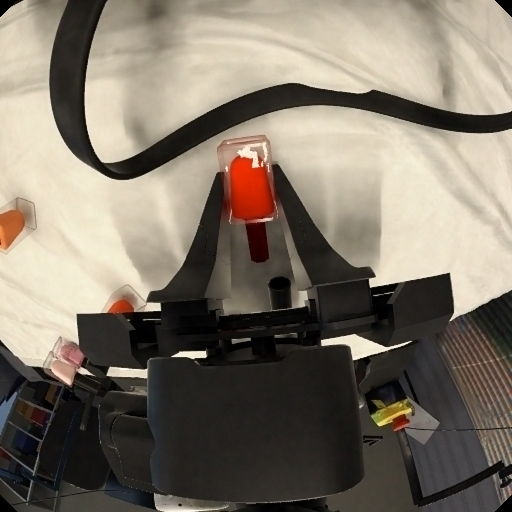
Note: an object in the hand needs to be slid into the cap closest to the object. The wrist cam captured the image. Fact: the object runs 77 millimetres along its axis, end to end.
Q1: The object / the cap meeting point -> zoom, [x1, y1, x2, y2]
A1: [190, 190, 320, 320]
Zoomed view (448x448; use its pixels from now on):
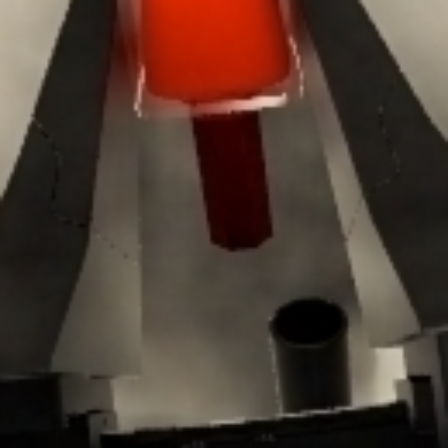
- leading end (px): [241, 231]
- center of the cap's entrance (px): [308, 321]
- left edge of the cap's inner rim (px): [274, 326]
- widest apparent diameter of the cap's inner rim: 68 px
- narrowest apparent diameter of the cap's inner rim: 44 px
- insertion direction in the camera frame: [0.13, 0.83, 0.55]
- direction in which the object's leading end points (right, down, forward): [0.12, 0.82, 0.56]
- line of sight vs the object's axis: 56 degrees
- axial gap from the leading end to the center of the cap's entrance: 2.4 cm
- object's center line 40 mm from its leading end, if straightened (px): [212, 38]
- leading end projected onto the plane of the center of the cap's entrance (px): [255, 324]
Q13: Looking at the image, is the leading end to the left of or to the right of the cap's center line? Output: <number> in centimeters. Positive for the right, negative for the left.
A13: -1.1
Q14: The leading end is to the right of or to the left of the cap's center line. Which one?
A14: left
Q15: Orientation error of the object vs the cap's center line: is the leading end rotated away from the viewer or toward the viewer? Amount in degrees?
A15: away, 1 degree
